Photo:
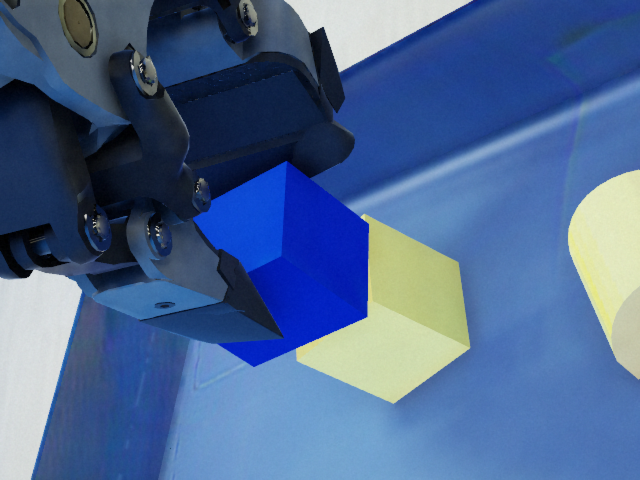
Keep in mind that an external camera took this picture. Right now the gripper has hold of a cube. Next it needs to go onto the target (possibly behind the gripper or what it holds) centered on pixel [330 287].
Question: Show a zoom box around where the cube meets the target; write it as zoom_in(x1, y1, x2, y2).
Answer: zoom_in(120, 100, 460, 440)
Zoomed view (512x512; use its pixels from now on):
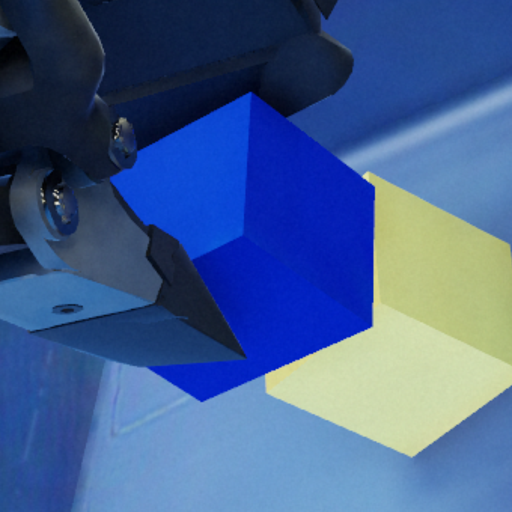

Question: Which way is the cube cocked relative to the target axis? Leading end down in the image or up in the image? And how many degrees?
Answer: Down, 7 deg

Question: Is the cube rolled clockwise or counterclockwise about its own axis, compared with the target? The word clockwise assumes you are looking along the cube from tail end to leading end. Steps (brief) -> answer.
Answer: Across its leading end, its midline runs from (206, 332) to (373, 255)
Matched to the target, that would run from (206, 342) to (373, 244)
So it's rolled about 7° clockwise
Final answer: Clockwise

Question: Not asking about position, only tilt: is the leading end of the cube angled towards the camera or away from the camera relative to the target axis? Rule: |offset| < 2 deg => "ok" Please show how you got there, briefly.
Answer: If it were straight, the cube would be seen about 59° from end-on
It's seen about 52° from end-on
Its tail end leans 59 - 52 = 7° towards the camera, so its leading end points away from the camera
Final answer: Away
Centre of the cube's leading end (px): (288, 294)
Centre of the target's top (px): (316, 281)
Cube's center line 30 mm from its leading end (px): (160, 205)
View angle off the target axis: 59 deg
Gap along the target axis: 4.2 mm
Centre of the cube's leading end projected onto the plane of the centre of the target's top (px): (308, 304)
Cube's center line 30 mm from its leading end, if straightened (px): (136, 221)
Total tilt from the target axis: 10 deg
